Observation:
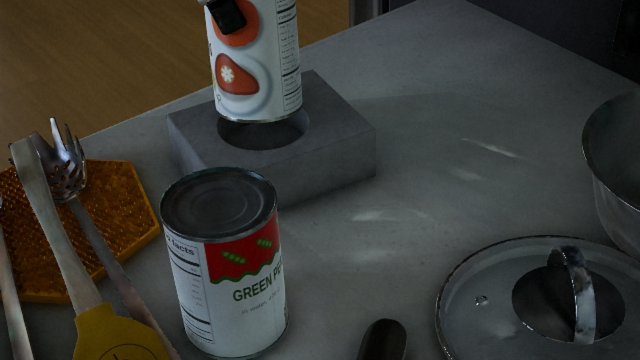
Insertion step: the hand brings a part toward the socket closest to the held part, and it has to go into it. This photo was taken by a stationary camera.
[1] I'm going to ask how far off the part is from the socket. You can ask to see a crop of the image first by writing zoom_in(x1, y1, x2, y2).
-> zoom_in(150, 0, 410, 260)
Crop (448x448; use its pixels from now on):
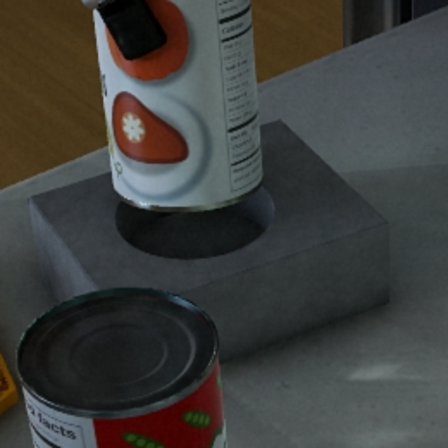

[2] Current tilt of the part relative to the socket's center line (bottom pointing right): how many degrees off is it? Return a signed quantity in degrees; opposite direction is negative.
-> -0.6

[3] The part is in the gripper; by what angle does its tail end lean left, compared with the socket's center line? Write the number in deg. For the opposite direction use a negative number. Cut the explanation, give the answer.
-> -0.6

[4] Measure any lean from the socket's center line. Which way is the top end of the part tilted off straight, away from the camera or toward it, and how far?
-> Away from the camera, 10.6 degrees

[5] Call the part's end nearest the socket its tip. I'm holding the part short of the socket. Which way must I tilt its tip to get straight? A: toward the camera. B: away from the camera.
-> B

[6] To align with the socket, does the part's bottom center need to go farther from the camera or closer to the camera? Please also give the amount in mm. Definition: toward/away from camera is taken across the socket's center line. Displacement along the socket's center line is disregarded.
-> 9 mm closer

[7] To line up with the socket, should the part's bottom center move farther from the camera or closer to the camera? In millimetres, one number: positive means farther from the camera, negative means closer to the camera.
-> -9

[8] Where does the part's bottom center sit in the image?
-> [188, 184]

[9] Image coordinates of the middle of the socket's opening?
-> [194, 212]

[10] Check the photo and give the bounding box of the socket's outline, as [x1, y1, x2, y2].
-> [115, 168, 274, 259]

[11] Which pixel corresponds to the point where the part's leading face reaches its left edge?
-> [112, 191]

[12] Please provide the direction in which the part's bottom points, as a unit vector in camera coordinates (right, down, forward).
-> [0.05, 0.89, 0.45]

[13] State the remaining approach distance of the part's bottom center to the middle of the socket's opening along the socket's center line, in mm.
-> 11 mm

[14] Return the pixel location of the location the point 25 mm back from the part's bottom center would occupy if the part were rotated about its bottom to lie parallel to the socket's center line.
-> [184, 140]

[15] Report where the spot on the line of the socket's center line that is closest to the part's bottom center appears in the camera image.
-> [192, 193]

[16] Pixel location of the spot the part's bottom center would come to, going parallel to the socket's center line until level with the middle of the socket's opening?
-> [190, 202]
